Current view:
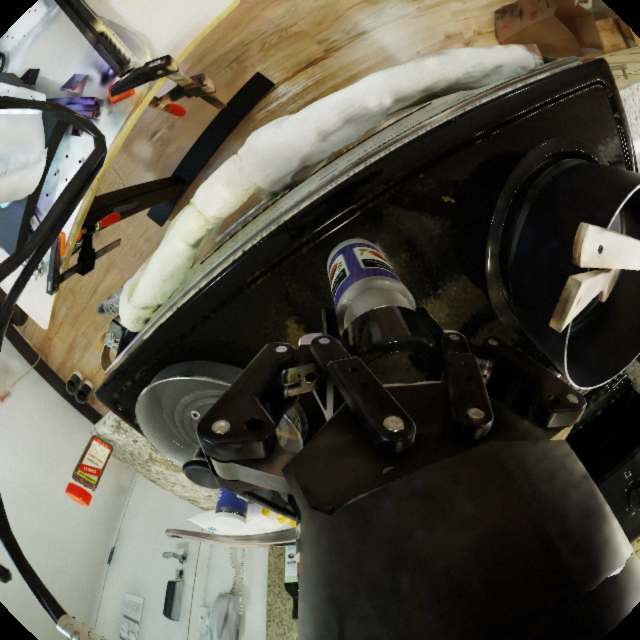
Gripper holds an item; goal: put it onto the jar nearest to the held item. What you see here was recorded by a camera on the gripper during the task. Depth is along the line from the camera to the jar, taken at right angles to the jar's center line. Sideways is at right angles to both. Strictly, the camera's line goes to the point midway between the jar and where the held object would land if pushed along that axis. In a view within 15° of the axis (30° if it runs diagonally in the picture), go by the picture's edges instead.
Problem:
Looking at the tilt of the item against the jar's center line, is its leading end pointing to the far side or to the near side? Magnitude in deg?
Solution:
near side, 7°
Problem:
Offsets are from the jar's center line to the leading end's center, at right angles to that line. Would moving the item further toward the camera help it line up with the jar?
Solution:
No
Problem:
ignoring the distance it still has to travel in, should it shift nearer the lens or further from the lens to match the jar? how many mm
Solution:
further from the lens, 2.8 mm
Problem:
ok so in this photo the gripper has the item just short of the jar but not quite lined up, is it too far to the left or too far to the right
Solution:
too far to the left
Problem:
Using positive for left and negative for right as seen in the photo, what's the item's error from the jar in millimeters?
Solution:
+0.9 mm
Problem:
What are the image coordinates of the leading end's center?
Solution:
(385, 342)
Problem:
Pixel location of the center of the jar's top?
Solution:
(385, 337)
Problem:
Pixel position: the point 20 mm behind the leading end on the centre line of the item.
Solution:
(393, 373)
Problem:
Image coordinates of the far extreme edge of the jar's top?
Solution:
(394, 363)
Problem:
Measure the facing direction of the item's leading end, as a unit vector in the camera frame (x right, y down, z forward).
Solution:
[-0.03, -0.62, 0.78]
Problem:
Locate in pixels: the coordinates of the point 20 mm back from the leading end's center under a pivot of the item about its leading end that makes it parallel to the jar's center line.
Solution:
(394, 369)
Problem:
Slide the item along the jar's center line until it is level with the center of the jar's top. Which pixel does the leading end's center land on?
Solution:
(381, 334)
